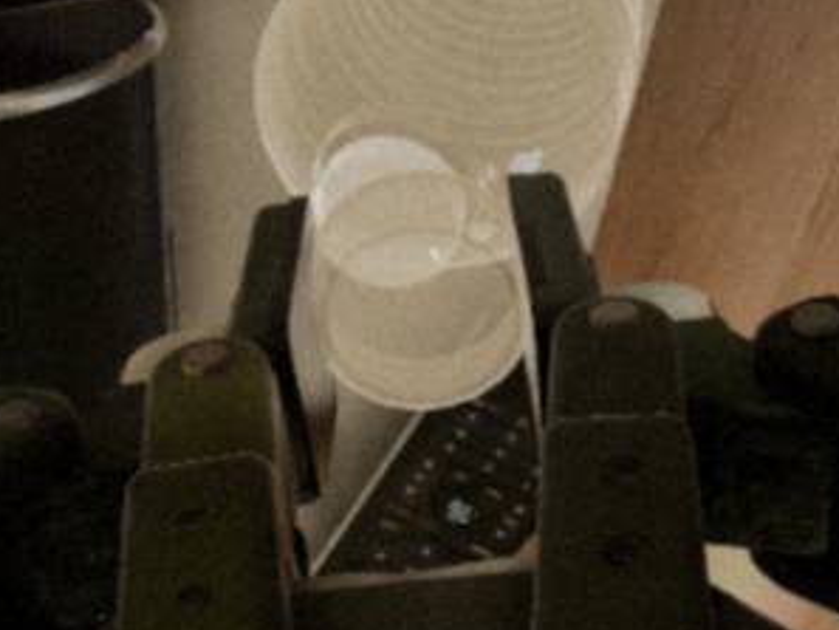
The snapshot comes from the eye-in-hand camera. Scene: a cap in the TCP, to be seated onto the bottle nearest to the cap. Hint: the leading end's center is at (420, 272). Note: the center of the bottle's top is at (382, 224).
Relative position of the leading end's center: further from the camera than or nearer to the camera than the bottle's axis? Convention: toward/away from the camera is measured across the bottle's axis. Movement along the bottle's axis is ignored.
Nearer
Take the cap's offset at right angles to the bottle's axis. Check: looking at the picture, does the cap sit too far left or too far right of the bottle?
Too far right
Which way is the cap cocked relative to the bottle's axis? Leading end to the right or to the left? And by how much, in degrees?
Left, 9 degrees
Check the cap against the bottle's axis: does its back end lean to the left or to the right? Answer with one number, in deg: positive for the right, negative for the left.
9
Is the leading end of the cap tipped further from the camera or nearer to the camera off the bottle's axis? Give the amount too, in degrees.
Further, 10 degrees
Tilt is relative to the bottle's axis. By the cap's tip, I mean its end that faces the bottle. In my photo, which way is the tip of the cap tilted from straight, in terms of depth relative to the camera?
Away from the camera
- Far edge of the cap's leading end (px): (387, 364)
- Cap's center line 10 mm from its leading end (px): (421, 312)
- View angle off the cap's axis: 28 degrees
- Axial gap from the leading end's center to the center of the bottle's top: 23.0 mm
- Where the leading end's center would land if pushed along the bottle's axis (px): (452, 180)
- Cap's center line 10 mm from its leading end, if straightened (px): (404, 318)
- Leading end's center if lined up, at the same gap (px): (344, 317)
